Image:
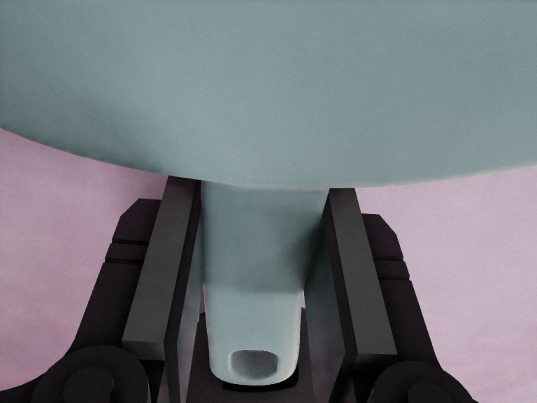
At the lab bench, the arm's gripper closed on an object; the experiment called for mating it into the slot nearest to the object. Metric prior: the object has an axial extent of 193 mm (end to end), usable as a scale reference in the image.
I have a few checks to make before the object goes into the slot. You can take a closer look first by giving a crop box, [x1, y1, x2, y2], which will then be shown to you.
[110, 153, 360, 403]
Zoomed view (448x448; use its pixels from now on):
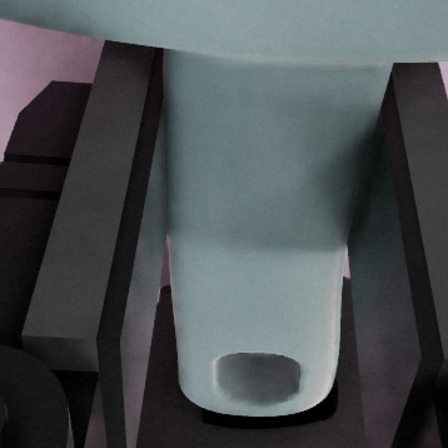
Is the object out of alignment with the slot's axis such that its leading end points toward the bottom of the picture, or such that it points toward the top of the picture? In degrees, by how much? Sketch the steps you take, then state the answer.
Leading end at (258, 393)
50 mm back along its center line: (258, 210)
If it were straight, that would be at (231, 299)
The difference has a component of 92.3 px toward the top of the picture
At about 9.17 px/mm, that's 92.3 / 9.17 = 10.1 mm
Its back end leans asin(10.1 / 50) = 12° that way, so its leading end points toward the bottom of the picture
So: down, 12°
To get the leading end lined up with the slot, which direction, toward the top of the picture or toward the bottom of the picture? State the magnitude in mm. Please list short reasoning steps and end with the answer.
Leading end at (258, 393), slot at (263, 397)
Gap along the axis ≈ 6.5 mm
Pushed straight in, it lands at (260, 400)
Its miss has a component of 3.0 px toward the bottom of the picture
Scale that way ≈ 6.59 px/mm
Offset = 3.0 / 6.59 = 0.5 mm
So: up, 0.5 mm
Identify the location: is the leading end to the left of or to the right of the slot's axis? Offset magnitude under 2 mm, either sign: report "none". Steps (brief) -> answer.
Leading end at (258, 393), slot at (263, 397)
Gap along the axis ≈ 6.5 mm
Pushed straight in, it lands at (260, 400)
Its miss has a component of 3.4 px left
Scale that way ≈ 6.25 px/mm
Offset = 3.4 / 6.25 = 0.5 mm
So: none
